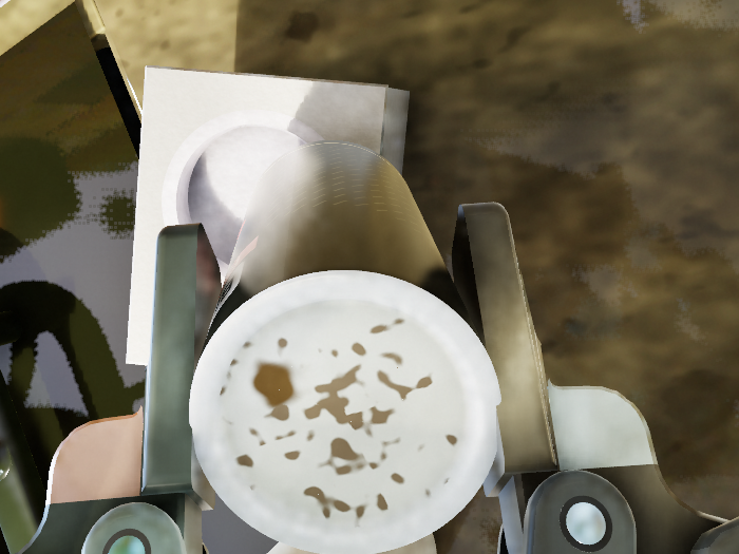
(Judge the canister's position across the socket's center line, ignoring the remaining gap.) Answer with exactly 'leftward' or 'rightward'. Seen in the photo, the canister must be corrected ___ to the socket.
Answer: leftward
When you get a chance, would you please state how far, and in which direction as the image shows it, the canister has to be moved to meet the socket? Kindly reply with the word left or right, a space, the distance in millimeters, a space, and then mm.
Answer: left 20 mm
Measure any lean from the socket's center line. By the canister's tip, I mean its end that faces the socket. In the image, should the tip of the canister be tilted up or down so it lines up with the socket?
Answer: down
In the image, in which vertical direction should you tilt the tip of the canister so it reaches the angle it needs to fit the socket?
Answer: Down
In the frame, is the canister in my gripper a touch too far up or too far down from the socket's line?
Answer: down
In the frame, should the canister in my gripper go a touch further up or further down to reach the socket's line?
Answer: up
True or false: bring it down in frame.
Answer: False
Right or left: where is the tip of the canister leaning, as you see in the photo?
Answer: left
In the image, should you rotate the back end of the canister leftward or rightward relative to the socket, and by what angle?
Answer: Leftward, 4.0°
